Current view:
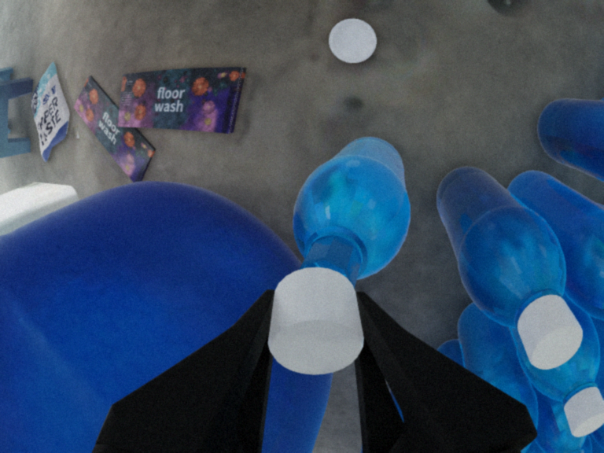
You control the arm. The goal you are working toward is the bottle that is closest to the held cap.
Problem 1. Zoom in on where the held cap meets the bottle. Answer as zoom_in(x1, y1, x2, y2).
zoom_in(220, 210, 390, 380)
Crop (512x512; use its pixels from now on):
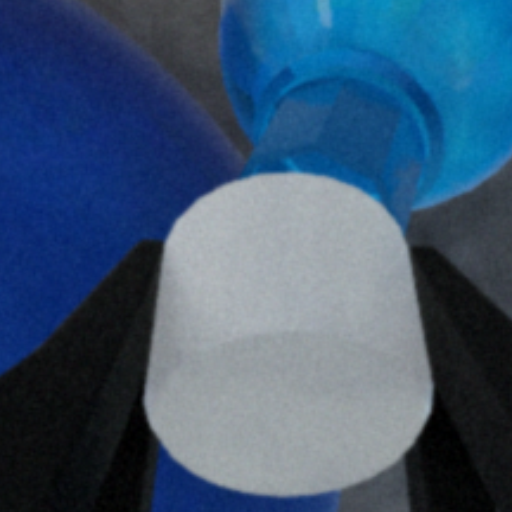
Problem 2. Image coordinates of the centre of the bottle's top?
(312, 223)
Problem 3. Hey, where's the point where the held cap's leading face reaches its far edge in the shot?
(249, 351)
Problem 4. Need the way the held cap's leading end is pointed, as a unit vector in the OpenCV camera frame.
[0.02, -0.48, 0.88]
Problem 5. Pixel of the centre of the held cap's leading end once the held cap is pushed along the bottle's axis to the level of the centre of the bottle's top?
(311, 212)
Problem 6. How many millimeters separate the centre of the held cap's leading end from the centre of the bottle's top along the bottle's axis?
14.3 mm
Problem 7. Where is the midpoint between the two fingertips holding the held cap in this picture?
(285, 281)
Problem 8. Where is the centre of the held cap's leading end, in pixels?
(285, 271)
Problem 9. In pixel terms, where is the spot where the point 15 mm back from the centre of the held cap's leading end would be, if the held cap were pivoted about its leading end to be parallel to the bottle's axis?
(251, 347)
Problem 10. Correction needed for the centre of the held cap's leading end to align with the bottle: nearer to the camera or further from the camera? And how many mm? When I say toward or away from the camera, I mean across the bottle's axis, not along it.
further, 1.6 mm
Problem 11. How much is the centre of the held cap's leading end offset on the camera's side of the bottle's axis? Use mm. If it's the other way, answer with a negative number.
1.6
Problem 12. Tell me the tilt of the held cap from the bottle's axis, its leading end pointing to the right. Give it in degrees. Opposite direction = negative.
-17
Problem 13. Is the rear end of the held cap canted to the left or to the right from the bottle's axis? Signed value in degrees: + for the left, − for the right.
-17
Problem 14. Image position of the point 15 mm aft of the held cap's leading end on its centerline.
(287, 360)
